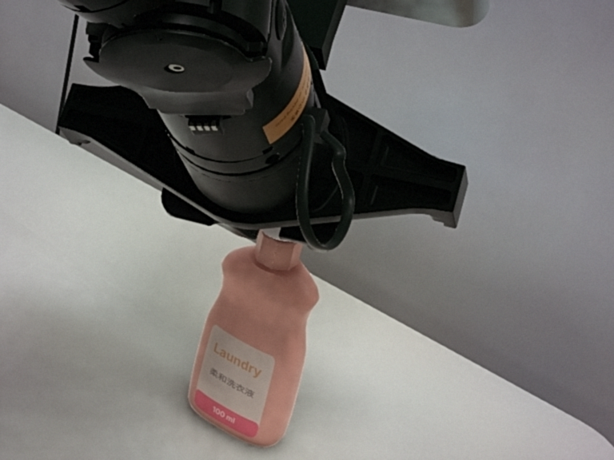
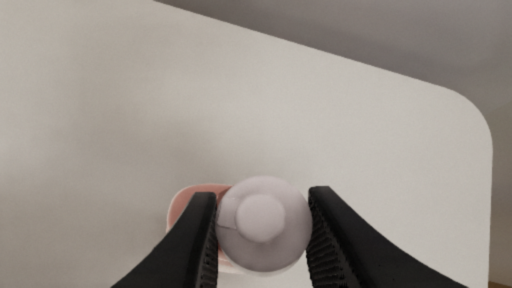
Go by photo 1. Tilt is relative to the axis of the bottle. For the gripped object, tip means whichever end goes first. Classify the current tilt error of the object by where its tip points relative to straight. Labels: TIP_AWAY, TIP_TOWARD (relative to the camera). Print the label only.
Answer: TIP_TOWARD

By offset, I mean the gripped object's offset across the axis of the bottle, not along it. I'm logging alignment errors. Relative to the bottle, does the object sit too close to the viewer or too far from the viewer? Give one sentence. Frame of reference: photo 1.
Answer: It sits too close to the viewer.

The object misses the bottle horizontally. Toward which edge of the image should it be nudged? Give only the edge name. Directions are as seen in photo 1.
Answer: left

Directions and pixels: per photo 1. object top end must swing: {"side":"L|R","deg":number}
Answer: {"side":"R","deg":8}
